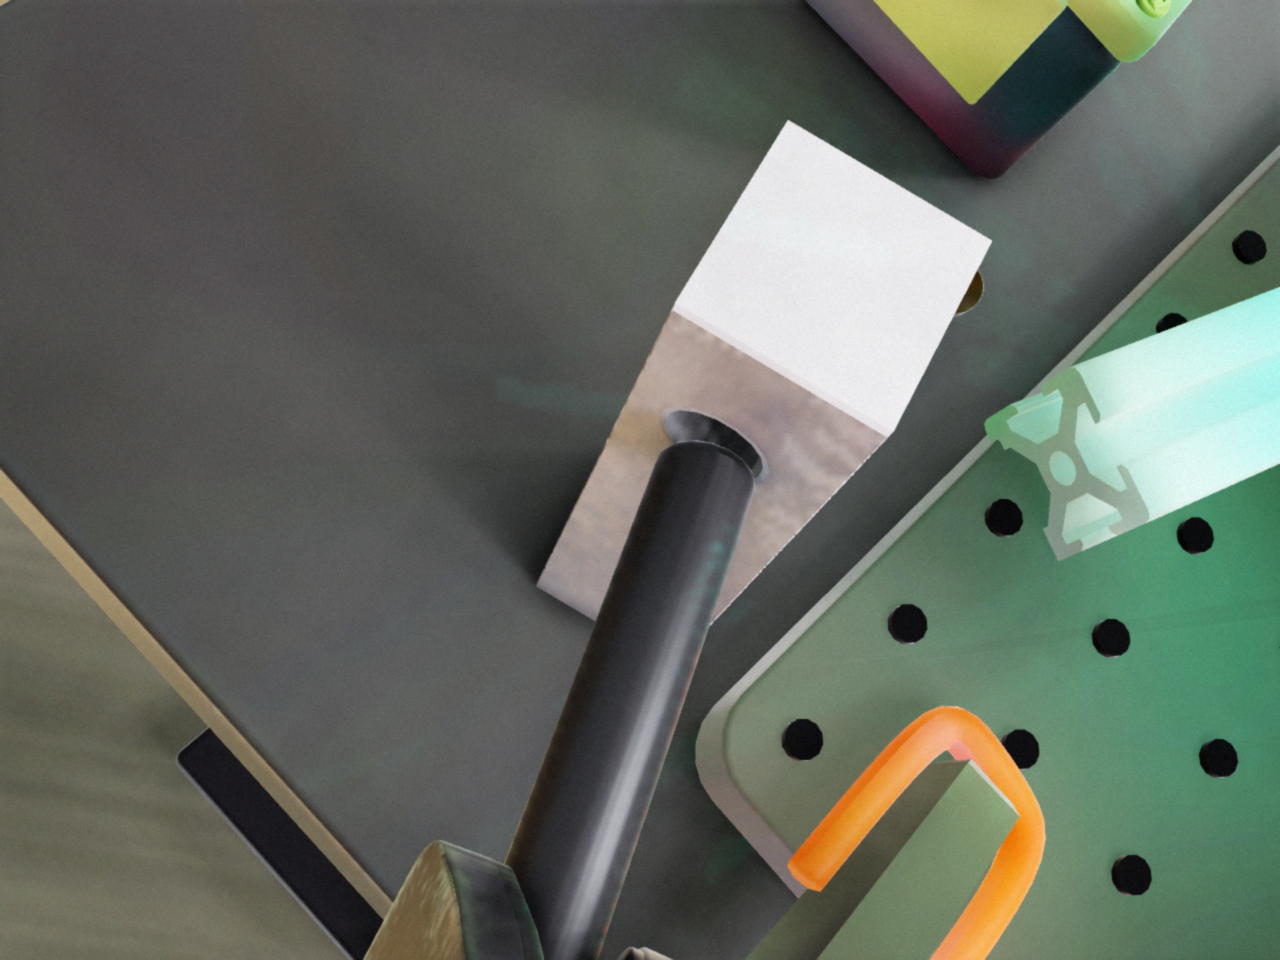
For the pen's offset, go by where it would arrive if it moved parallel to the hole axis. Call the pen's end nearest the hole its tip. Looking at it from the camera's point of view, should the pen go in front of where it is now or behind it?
front
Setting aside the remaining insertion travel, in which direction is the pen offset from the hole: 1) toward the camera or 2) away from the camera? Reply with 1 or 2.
2
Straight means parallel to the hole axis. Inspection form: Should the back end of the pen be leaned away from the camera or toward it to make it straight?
The back end should be leaned 6.2° away from the camera.
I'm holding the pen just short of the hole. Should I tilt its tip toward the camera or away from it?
Toward the camera.
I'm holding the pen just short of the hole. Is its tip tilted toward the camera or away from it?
Away from the camera.
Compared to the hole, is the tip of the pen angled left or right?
Left.
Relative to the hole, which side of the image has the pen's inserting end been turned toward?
Left
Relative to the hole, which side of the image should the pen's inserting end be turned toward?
Right
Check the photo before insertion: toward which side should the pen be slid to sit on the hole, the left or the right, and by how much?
The left, 0.6 mm
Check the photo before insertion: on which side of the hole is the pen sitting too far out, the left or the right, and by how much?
The right, 0.6 mm
